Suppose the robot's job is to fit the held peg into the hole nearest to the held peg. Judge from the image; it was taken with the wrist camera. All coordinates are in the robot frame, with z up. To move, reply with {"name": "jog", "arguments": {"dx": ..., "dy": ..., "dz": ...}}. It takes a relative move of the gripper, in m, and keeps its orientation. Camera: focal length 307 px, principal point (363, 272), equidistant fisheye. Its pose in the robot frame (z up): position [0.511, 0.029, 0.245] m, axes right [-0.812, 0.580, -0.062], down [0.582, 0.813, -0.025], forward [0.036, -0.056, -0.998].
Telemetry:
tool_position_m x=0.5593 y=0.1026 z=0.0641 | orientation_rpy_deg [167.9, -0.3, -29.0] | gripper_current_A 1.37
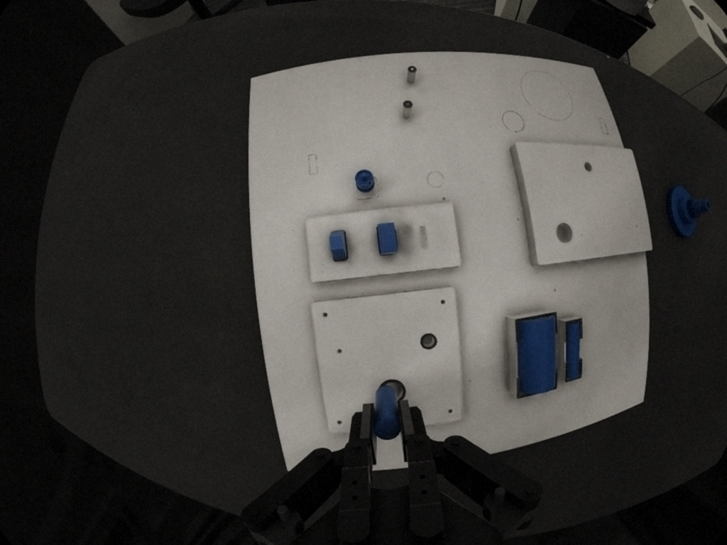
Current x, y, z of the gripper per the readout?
x=0.5593 y=0.1026 z=0.0641
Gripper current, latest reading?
1.37 A
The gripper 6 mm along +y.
{"name": "jog", "arguments": {"dx": 0.0000, "dy": 0.0060, "dz": 0.0000}}
